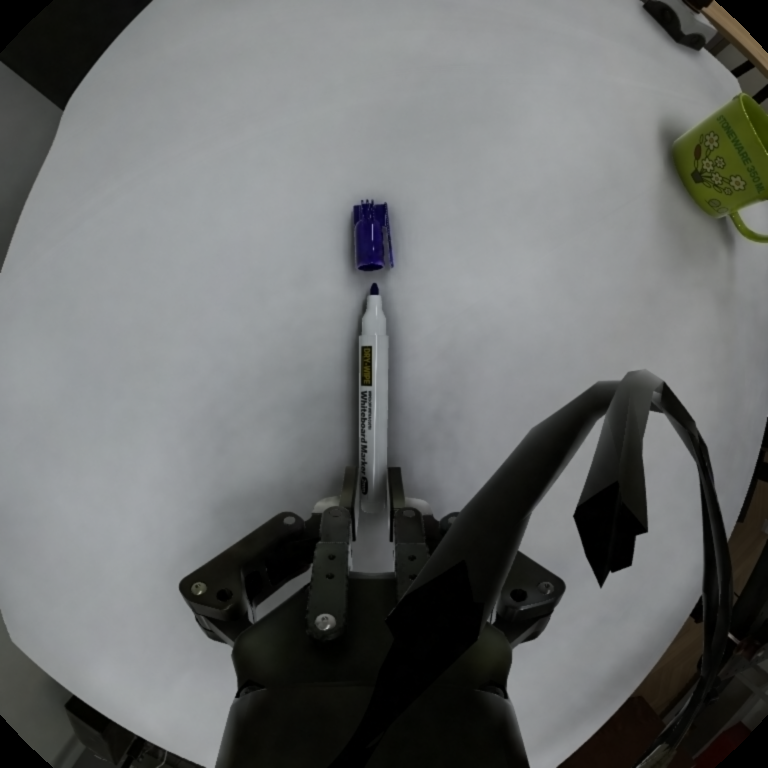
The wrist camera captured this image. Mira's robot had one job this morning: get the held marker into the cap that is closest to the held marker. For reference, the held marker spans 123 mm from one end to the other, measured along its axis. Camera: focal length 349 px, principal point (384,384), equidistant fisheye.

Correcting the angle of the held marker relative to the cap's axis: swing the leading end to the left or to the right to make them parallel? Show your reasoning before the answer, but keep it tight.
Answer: Leading end at (374,282)
50 mm back along its center line: (373,377)
If it were straight, that would be at (379,377)
The difference has a component of 6.2 px to the left
At about 1.93 px/mm, that's 6.2 / 1.93 = 3.2 mm
Its rear end leans asin(3.2 / 50) = 4° that way, so its leading end points to the right
So: Left
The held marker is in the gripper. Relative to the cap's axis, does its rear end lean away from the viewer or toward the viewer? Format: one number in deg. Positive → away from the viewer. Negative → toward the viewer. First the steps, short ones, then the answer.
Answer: If it were straight, the held marker would be seen about 76° from end-on
It's seen about 76° from end-on
Its rear end leans 76 - 76 = 0°
So: 0
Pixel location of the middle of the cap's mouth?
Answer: (370,267)
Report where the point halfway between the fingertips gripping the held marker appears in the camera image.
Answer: (373,482)
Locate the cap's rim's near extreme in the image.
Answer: (370,263)
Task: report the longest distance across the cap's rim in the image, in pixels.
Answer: 25 px
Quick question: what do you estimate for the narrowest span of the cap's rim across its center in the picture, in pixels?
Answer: 7 px
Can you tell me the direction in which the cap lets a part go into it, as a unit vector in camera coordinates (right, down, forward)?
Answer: [-0.06, -1.00, -0.05]
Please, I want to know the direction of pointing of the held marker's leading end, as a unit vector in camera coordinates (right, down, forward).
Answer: [0.01, -1.00, -0.04]
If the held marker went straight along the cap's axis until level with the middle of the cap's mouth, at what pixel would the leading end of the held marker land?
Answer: (373,267)
